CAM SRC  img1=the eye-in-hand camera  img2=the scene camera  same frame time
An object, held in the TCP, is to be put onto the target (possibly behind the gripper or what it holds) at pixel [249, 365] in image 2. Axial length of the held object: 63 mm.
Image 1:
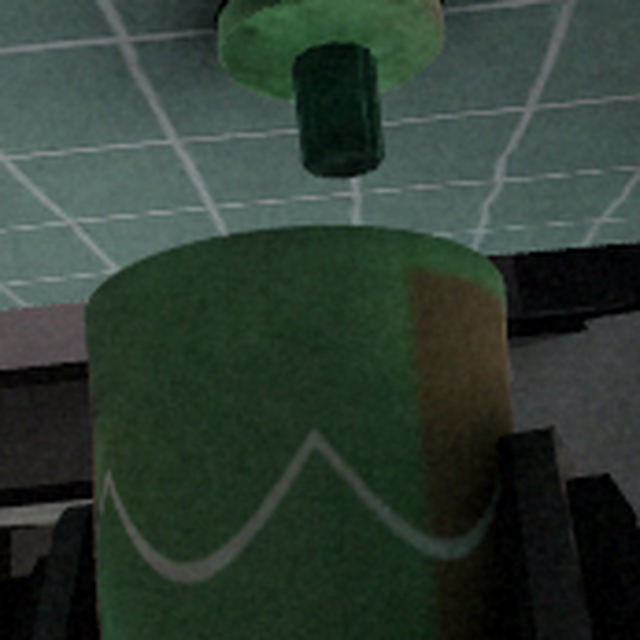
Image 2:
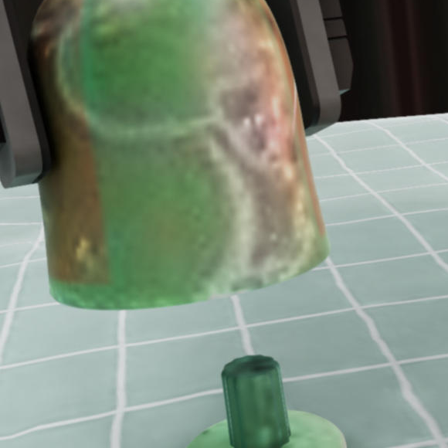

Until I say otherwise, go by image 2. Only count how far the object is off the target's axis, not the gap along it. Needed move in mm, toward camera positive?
3 mm
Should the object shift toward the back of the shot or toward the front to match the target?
Toward the front
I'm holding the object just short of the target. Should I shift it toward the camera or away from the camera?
I should shift it toward the camera.
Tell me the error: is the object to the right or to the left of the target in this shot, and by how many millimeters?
To the left, 9 millimeters
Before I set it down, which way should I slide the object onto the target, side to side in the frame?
Right
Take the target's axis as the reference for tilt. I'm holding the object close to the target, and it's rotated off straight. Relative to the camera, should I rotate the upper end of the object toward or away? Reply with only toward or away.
toward
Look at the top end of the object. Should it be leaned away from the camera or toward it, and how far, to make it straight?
Toward the camera, 6 degrees
